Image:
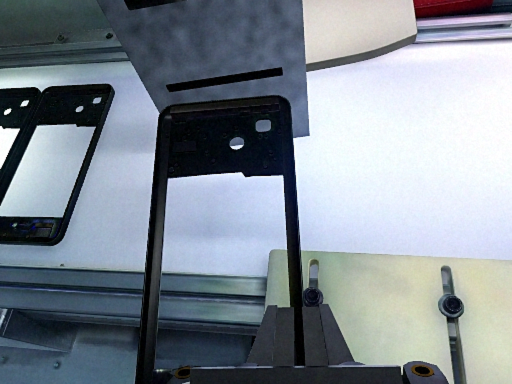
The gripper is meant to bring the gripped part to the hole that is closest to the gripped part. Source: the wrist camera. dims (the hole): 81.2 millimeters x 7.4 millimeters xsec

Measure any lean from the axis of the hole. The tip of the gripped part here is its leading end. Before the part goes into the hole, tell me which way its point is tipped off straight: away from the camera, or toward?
Toward

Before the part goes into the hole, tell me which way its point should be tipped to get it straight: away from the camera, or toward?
Away

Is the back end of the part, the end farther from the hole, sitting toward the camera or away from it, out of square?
Away from it

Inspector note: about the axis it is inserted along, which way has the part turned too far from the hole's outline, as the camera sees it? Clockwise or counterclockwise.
clockwise

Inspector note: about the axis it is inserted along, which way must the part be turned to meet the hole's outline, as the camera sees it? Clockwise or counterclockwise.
counterclockwise

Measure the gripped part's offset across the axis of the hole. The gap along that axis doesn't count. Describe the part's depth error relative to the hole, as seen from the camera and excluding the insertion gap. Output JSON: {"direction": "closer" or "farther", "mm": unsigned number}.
{"direction": "closer", "mm": 15.6}

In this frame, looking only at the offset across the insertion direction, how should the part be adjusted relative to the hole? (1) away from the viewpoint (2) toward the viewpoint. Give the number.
1
